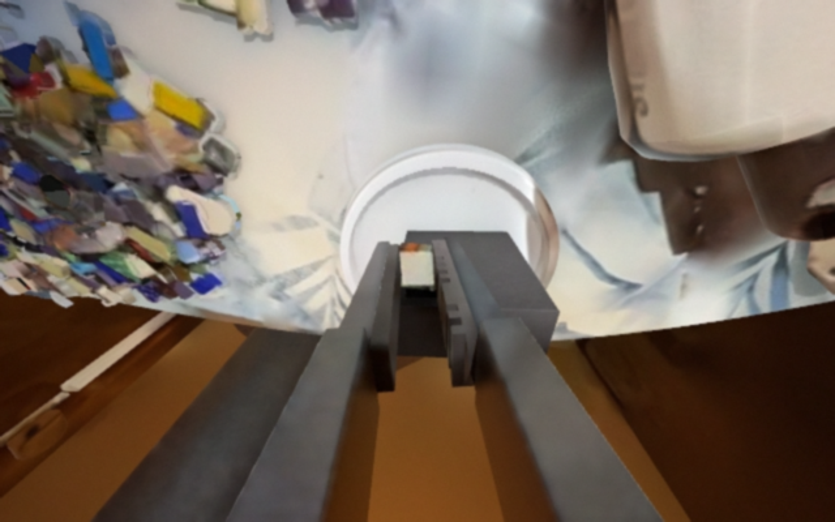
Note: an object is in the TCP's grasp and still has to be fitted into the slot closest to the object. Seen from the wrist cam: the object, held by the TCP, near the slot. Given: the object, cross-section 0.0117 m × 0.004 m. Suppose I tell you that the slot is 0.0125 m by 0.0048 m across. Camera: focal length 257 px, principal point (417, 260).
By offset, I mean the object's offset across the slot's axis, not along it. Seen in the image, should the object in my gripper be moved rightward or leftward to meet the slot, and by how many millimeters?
Rightward, 1.7 mm
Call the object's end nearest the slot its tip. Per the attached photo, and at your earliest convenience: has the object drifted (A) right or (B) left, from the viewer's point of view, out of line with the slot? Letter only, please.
B
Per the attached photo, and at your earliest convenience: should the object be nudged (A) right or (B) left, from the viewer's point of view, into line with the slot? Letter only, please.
A
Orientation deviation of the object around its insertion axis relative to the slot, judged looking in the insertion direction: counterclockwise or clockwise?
clockwise
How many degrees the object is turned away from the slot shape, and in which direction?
10° clockwise
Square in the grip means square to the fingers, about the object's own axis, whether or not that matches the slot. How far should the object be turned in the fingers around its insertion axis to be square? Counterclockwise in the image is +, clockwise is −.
16°
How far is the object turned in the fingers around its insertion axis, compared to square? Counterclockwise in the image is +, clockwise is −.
-16°
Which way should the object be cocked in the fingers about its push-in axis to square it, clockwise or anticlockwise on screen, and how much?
anticlockwise, 16°
